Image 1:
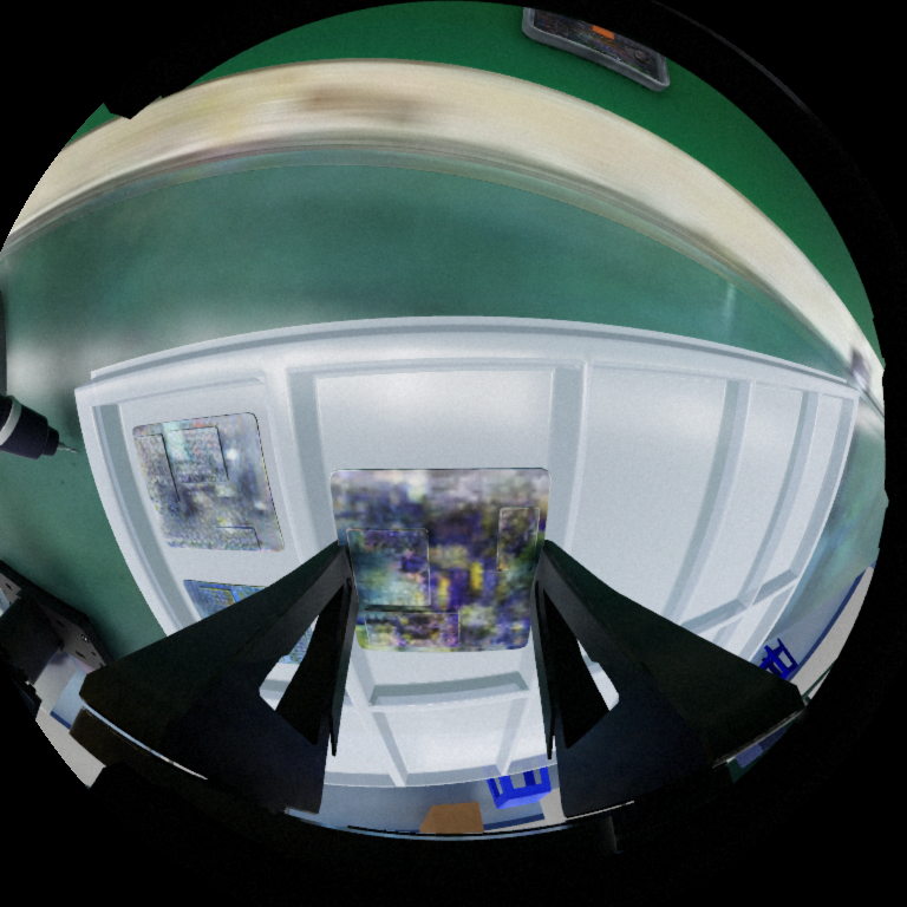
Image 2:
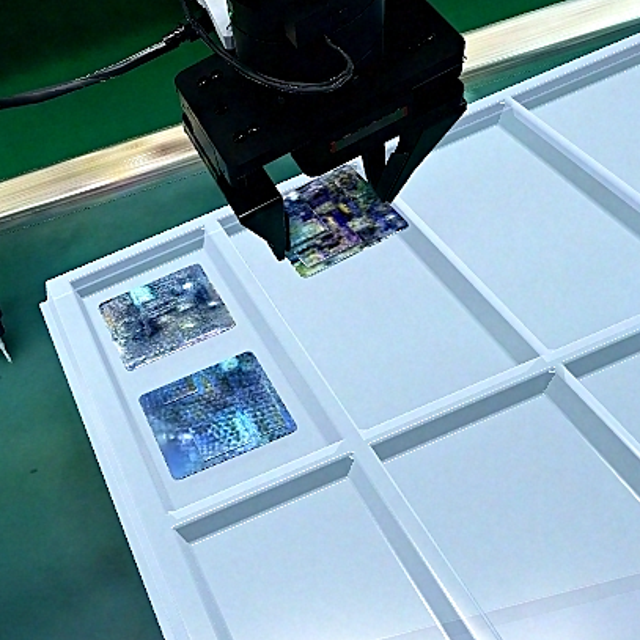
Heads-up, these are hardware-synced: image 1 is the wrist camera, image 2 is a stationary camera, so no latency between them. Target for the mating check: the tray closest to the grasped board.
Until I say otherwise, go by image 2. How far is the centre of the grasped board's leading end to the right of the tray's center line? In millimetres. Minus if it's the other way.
-15.9

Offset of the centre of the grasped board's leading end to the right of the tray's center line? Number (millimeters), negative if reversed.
-15.9

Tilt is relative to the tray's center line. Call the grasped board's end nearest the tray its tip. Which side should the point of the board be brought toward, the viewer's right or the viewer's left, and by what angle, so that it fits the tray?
The viewer's left, 6.9°

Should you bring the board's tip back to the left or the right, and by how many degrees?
The left, 6.9°

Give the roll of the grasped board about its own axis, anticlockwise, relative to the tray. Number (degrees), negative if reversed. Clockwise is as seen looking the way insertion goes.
-0.9

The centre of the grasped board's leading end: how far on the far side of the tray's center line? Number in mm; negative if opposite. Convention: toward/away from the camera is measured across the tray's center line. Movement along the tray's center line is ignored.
+23.2

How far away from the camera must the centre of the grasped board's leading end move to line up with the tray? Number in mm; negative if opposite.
-23.2
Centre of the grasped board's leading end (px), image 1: [441, 576]
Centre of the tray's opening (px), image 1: [446, 596]
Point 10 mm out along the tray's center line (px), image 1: [449, 614]
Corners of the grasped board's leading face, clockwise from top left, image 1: [328, 468], [551, 466], [526, 646], [360, 647]
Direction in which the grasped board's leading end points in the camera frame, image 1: [-0.02, -0.27, 0.96]
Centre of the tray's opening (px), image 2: [358, 278]
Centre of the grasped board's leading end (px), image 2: [326, 219]
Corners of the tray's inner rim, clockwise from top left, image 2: [215, 219], [356, 160], [543, 354], [360, 432]
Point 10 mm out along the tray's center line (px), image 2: [358, 263]
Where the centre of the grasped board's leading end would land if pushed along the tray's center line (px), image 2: [327, 249]
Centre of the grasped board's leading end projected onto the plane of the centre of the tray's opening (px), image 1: [435, 537]
